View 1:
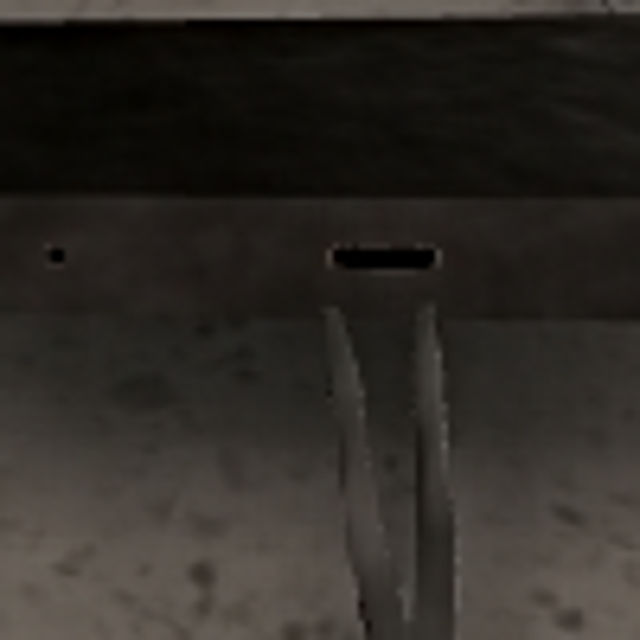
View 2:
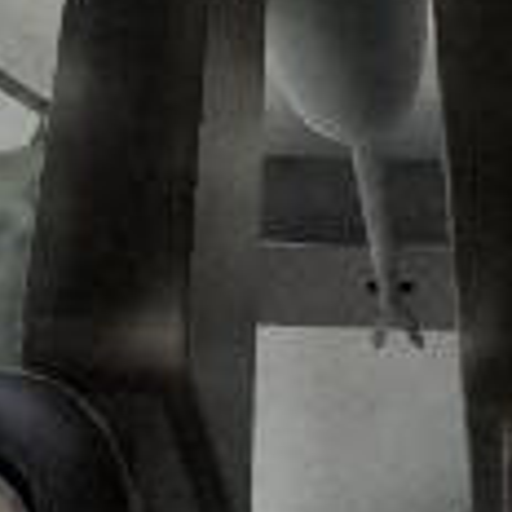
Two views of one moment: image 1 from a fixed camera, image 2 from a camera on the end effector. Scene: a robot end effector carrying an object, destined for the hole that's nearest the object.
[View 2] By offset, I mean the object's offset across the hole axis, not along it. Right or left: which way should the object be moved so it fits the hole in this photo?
left

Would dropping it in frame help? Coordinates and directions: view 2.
No

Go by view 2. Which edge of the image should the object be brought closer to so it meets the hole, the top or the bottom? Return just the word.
top

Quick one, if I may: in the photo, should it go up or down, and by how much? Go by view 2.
Up, 6.6 mm

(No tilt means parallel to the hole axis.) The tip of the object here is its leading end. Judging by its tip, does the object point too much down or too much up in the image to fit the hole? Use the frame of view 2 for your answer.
down
